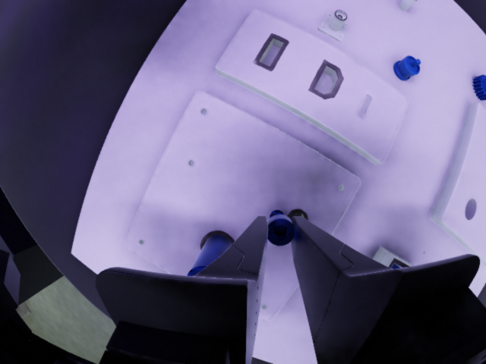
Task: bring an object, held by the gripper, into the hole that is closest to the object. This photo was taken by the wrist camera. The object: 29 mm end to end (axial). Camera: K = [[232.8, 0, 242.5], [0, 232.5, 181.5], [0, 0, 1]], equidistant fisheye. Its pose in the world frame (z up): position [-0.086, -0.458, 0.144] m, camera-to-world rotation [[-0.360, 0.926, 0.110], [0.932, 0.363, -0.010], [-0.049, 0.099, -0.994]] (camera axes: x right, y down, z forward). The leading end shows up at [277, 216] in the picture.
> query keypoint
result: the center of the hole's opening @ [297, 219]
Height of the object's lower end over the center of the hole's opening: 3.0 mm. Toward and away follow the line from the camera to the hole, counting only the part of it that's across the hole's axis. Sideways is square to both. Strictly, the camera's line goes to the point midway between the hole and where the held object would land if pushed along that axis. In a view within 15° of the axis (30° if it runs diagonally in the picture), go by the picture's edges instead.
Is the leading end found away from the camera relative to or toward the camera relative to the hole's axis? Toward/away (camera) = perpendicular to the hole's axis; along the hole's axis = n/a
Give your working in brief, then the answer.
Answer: Leading end at [277, 216], hole at [297, 219]
Gap along the axis ≈ 3.0 mm
Pushed straight in, it lands at [276, 215]
Its miss has a component of 14.0 px toward the camera
Scale that way ≈ 1.67 px/mm
Offset = 14.0 / 1.67 = 8.4 mm
Answer: toward
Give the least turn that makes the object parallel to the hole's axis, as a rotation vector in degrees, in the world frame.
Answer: [-3, -1, 0]
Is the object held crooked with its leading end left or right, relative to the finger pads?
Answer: right
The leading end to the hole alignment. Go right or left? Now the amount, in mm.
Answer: 9.1 mm right
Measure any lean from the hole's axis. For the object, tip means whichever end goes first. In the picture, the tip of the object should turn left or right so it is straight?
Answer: left
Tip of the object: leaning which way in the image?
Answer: Right
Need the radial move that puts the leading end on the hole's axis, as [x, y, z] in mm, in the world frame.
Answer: [-1.8, 12.3, 0.0]
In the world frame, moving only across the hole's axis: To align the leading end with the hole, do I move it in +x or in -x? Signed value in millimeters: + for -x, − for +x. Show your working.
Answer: Move right ≈ 9.1 mm, along [-0.78, 0.63, 0.00]
Move away from the camera ≈ 8.4 mm, along [0.63, 0.78, 0.00]
x: 9.1 × -0.78 + 8.4 × 0.63 = -1.8 mm
Answer: 1.8
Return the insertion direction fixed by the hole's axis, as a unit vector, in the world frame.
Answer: [0.00, 0.00, -1.00]
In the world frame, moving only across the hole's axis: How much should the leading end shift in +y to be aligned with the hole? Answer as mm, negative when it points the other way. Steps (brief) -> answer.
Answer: Move right ≈ 9.1 mm, along [-0.78, 0.63, 0.00]
Move away from the camera ≈ 8.4 mm, along [0.63, 0.78, 0.00]
y: 9.1 × 0.63 + 8.4 × 0.78 = 12.3 mm
Answer: 12.3
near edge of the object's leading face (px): [273, 210]
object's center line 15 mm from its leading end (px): [278, 224]
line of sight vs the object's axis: 15°
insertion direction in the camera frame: [0.05, -0.10, 0.99]
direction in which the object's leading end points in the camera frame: [0.10, -0.10, 0.99]
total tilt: 3°
